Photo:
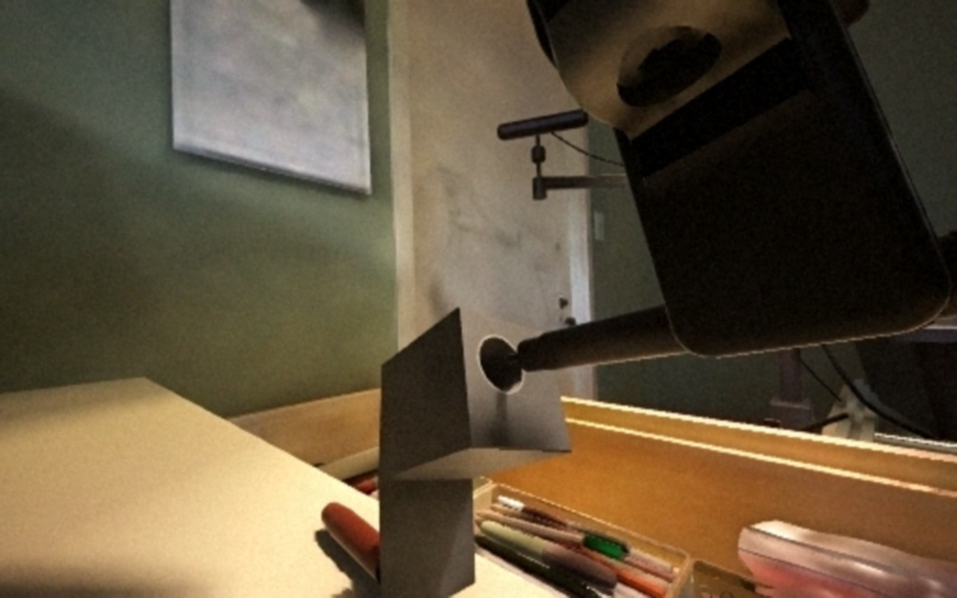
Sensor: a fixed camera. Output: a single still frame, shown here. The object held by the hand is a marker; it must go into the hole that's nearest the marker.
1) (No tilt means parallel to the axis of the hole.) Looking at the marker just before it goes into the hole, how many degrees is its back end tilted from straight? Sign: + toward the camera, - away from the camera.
+10.3°
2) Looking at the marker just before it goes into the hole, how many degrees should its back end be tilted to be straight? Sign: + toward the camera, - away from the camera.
-10.3°
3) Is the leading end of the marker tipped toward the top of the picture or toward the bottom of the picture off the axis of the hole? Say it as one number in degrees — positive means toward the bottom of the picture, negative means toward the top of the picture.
-11.2
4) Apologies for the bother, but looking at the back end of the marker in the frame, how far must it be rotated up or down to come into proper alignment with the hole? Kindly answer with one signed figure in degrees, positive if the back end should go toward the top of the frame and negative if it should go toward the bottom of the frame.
+11.2°
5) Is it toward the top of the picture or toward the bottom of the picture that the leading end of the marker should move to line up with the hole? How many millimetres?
Down, 0.2 mm
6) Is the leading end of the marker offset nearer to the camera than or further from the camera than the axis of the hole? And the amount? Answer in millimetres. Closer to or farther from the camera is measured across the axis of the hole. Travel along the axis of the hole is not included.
Further, 0.4 mm
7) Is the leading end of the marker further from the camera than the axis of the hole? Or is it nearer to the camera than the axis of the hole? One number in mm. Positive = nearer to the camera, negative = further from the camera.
-0.4
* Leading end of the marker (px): x=507, y=359
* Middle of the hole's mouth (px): x=501, y=363
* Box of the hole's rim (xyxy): [479, 336, 522, 391]
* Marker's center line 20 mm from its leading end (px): x=582, y=345
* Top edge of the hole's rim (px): x=488, y=338
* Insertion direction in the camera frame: [-0.62, 0.46, 0.64]
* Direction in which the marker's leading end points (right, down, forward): [-0.58, 0.24, 0.78]
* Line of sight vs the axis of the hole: 48.1°
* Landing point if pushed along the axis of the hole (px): x=502, y=362
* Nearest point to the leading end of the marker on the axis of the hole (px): x=507, y=360
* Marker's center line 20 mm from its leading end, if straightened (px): x=583, y=318
